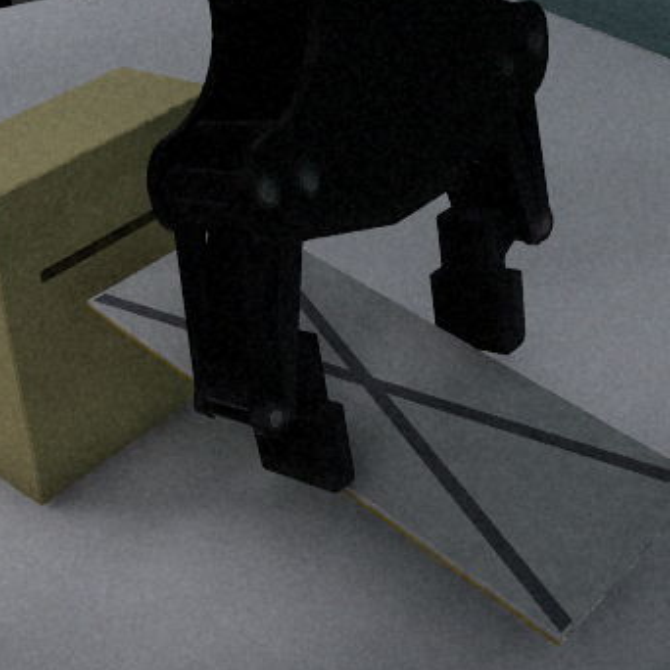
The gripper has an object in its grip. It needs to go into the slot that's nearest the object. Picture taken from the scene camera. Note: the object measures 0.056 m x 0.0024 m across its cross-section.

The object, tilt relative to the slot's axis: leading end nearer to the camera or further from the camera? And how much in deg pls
Nearer, 6°
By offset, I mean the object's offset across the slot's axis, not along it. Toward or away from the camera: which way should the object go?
Toward the camera
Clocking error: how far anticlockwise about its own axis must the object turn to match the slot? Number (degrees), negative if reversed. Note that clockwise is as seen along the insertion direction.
0
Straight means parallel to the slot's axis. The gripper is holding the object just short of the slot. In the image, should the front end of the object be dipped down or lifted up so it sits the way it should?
down
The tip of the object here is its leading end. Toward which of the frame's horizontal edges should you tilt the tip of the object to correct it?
Toward the bottom edge
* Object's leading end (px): (166, 257)
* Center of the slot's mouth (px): (119, 233)
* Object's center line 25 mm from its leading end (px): (239, 304)
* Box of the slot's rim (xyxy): [39, 187, 191, 284]
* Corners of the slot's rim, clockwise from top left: (39, 272), (191, 187), (191, 198), (41, 284)
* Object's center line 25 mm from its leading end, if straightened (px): (241, 286)
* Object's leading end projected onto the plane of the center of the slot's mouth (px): (120, 240)
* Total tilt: 12°
